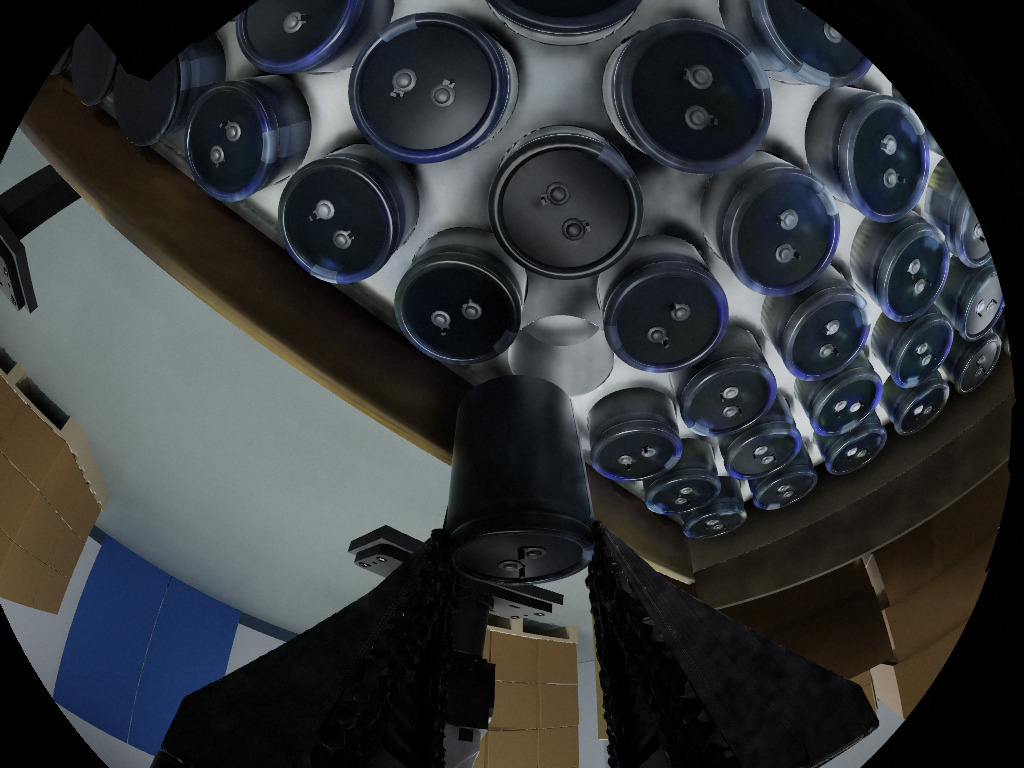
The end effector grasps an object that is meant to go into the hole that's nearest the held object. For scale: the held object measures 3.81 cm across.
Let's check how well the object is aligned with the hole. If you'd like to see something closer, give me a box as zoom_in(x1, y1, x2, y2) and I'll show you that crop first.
zoom_in(330, 220, 740, 630)
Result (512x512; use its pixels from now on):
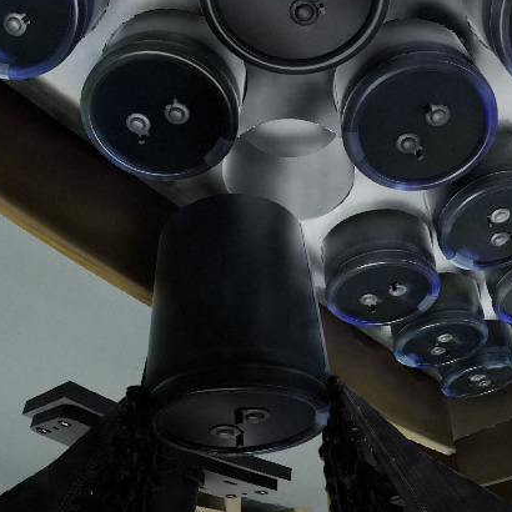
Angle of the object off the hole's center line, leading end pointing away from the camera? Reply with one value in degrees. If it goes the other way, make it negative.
2
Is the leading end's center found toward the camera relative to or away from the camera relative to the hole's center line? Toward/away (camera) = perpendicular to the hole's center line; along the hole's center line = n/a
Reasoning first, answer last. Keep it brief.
Leading end at (232, 246), hole at (289, 175)
Gap along the axis ≈ 27.6 mm
Pushed straight in, it lands at (241, 177)
Its miss has a component of 6.0 px away from the camera
Scale that way ≈ 2.54 px/mm
Offset = 6.0 / 2.54 = 2.4 mm
Answer: Away
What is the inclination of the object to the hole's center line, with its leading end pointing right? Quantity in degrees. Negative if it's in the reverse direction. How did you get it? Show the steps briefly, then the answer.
Leading end at (232, 246)
50 mm back along its center line: (239, 428)
If it were straight, that would be at (207, 430)
The difference has a component of 32.0 px right
At about 5.03 px/mm, that's 32.0 / 5.03 = 6.4 mm
Its tail end leans asin(6.4 / 50) = 7° that way, so its leading end points left
Answer: -7
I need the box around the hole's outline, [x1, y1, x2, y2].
[223, 120, 354, 221]
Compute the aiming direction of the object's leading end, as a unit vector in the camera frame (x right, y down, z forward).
[-0.02, -0.66, 0.75]
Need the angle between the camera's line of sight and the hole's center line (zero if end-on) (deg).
40°
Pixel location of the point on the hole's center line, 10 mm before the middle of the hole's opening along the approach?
(288, 198)
